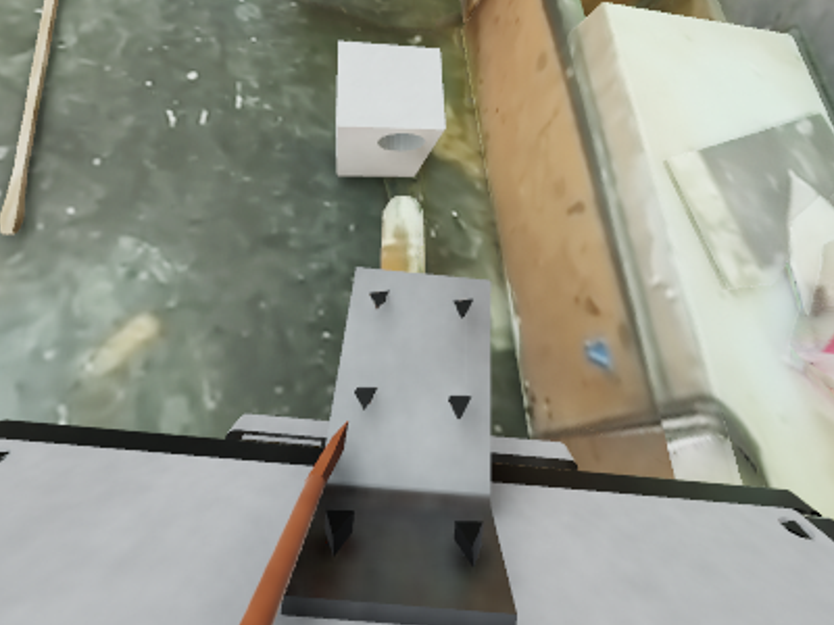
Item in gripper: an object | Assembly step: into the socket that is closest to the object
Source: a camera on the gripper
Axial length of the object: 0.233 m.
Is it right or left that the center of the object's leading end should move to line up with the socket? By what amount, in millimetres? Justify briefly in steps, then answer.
Leading end at x=403, y=198, socket at x=401, y=142
Gap along the axis ≈ 26.0 mm
Pushed straight in, it lands at x=401, y=145
Its miss has a component of 0.0 px right
Scale that way ≈ 2.11 px/mm
Offset = 0.0 / 2.11 = 0.0 mm
Final answer: 0.0 mm

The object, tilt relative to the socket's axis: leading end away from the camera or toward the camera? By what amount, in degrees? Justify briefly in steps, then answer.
If it were straight, the object would be seen about 78° from end-on
It's seen about 78° from end-on
Its rear end leans 78 - 78 = 0°
Final answer: 0°
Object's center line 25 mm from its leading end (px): x=403, y=254
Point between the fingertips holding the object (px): x=404, y=369
